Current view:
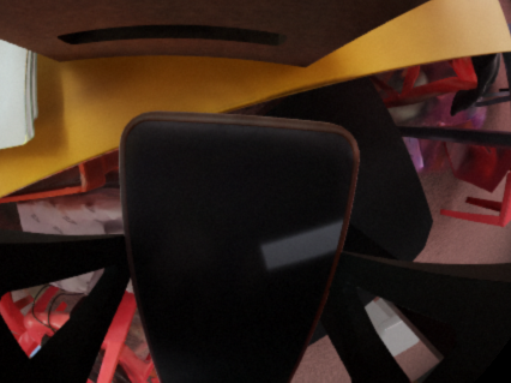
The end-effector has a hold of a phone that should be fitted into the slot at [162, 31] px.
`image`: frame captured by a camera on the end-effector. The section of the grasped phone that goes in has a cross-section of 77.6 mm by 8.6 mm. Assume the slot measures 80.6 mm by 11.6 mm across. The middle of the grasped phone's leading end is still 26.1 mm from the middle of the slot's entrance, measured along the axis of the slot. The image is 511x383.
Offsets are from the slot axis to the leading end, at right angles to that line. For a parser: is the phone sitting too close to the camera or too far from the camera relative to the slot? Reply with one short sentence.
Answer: It is too close to the camera.
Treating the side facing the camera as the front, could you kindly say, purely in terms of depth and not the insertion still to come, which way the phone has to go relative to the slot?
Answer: Toward the back
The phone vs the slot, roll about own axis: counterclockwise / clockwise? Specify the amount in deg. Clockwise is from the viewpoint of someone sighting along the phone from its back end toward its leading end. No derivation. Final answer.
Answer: 6° counterclockwise
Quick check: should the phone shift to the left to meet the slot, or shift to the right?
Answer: It should shift to the left.
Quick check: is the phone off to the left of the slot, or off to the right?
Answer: It's off to the right.
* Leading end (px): (244, 114)
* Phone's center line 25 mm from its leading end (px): (238, 196)
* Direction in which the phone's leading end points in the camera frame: [0.07, -0.99, -0.12]
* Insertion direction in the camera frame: [0.06, -0.99, -0.11]
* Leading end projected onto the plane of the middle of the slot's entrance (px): (248, 32)
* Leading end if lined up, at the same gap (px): (154, 110)
